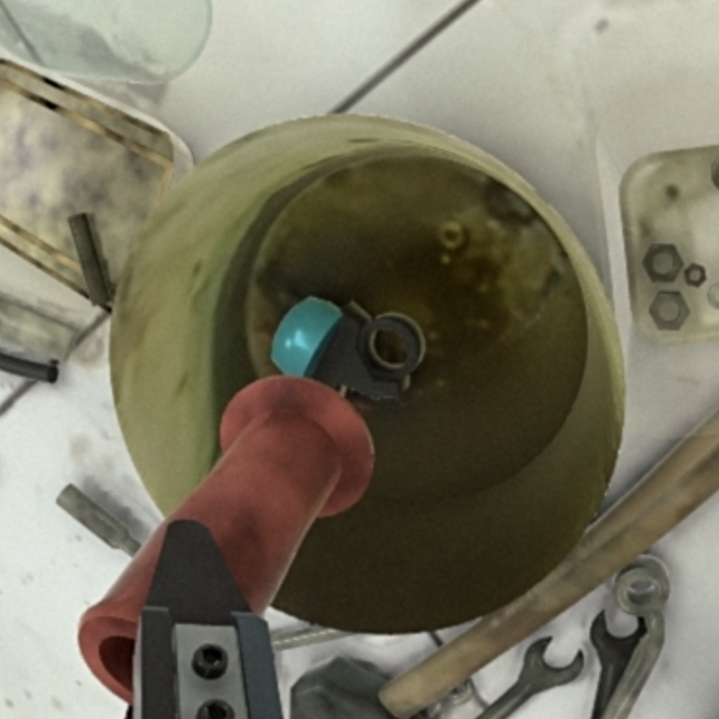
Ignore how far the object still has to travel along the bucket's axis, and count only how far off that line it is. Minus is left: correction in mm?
3.1 mm
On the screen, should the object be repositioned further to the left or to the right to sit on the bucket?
It should be repositioned further to the right.
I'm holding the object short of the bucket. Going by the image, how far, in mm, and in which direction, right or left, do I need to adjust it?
3.1 mm, right
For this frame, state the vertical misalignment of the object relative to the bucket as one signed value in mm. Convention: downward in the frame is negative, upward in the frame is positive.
-6.0 mm
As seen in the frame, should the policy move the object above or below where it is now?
Above
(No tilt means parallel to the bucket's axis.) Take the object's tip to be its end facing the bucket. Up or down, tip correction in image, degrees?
Down 8°
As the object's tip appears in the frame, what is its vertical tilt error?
Tip tilted up
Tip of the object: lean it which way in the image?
Right
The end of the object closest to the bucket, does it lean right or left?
It leans left.
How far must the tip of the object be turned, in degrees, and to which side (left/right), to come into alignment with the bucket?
3 degrees, right
